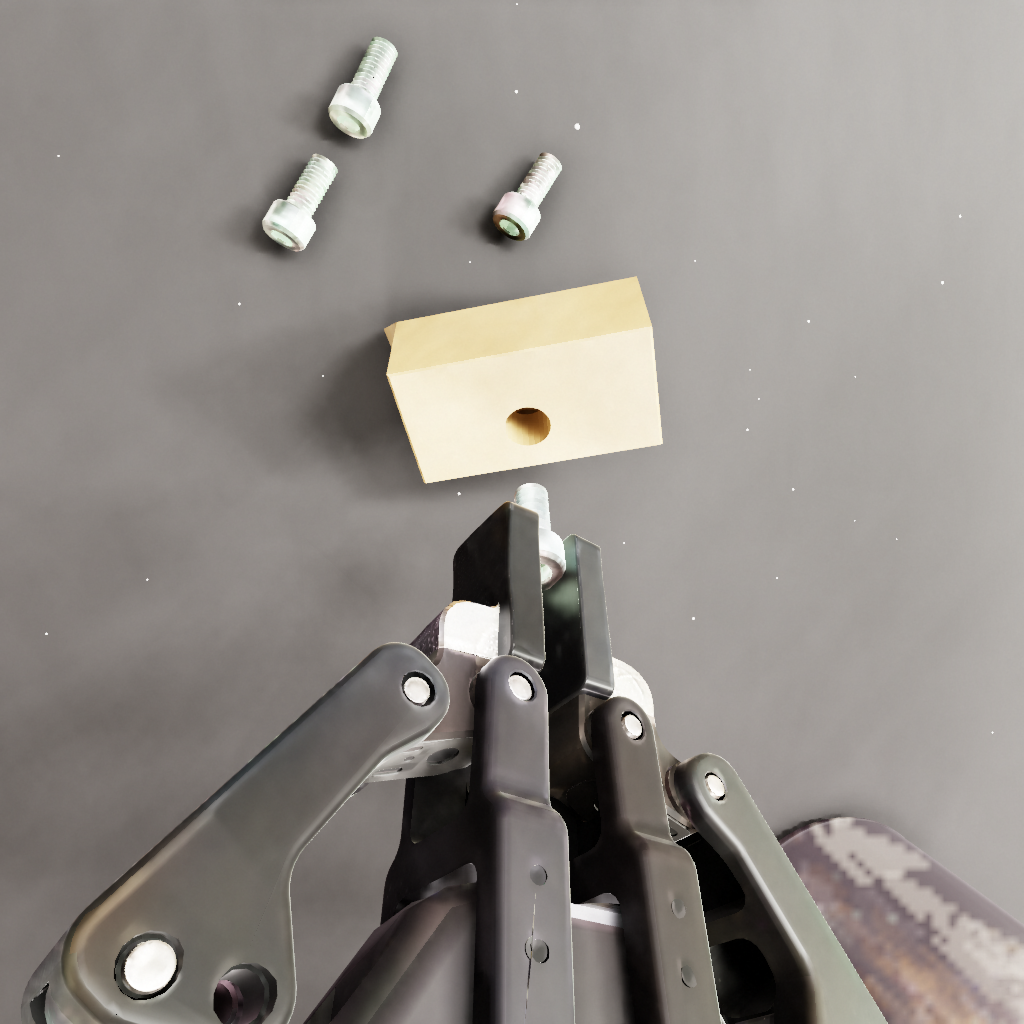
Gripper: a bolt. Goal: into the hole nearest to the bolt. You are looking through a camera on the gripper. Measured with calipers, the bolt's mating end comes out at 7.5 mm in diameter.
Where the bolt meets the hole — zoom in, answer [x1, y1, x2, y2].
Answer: [470, 370, 630, 530]
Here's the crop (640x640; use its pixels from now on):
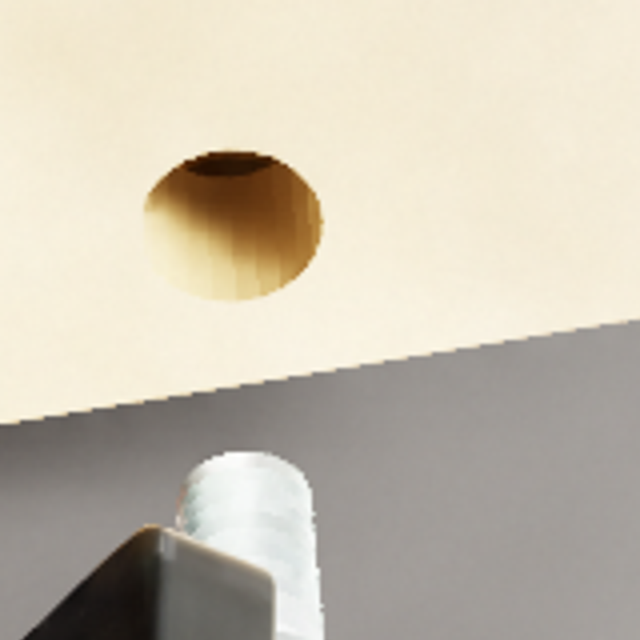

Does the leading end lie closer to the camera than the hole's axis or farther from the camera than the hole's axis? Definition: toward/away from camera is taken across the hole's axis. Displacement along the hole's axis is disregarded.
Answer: Farther

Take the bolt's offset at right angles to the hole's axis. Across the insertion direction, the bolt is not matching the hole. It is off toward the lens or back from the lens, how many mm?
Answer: Back from the lens, 3.5 mm.

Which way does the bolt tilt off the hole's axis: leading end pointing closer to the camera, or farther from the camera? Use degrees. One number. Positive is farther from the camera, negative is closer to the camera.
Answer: -1.6

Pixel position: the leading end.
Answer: (244, 503)

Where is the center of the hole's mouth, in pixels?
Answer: (231, 227)

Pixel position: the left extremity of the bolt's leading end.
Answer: (176, 506)

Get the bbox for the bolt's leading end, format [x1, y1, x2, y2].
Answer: [176, 452, 311, 552]

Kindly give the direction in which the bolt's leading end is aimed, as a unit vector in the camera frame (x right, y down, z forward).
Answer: [-0.03, -0.68, 0.74]

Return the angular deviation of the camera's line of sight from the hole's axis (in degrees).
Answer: 35.0 degrees

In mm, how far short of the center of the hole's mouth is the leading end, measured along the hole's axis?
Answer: 21.9 mm

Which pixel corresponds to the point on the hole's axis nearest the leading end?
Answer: (242, 454)

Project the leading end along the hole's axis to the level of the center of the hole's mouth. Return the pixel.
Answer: (232, 274)
